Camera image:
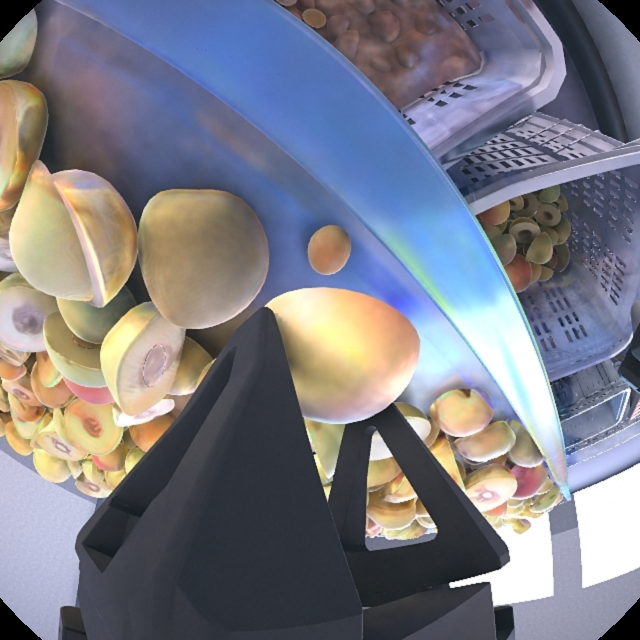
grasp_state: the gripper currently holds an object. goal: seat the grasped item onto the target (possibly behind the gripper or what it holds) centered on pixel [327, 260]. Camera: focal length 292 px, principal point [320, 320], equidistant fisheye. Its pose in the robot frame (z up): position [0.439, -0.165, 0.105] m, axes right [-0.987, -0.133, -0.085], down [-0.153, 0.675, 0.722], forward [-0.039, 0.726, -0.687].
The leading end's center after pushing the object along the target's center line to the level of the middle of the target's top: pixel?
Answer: [339, 282]
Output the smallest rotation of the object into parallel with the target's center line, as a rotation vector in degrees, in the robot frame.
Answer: [6, -4, 0]
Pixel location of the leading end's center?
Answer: [335, 345]
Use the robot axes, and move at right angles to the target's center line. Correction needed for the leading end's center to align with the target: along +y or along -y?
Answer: -y
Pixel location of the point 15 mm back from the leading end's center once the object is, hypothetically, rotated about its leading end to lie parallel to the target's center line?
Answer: [333, 383]
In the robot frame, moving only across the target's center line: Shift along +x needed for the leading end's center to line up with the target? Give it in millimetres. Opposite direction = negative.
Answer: 6
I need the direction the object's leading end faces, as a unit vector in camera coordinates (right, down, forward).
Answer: [0.17, -0.78, 0.61]
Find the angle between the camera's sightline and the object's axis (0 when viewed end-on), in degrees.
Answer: 57.1
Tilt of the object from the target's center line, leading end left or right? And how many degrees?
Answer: 4.5° right
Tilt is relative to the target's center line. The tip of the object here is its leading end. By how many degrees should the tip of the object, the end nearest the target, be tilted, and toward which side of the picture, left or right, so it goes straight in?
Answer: 4.5° to the left
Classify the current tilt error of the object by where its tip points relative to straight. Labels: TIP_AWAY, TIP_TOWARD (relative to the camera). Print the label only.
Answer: TIP_TOWARD
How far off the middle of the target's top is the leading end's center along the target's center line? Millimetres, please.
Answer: 34 mm
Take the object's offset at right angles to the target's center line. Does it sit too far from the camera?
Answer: Yes.
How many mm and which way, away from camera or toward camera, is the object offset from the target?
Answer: 10 mm away from the camera.
